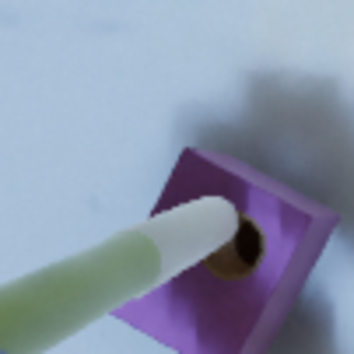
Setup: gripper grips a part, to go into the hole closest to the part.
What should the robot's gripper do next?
Swing the part's back end 4° up in the image, pivoting on its leading end. Move the part 1 mm right and 4 mm down in the image. Then guide it straight in.
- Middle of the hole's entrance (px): (232, 245)
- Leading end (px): (214, 220)
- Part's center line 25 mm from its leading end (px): (185, 235)
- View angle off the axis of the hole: 10°
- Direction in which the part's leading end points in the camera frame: [0.19, -0.14, 0.97]

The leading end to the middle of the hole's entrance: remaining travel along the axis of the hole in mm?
Can't tell exactly when looking along the axis: probably 2 to 29 mm. A side view would help.
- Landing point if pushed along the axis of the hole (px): (225, 219)
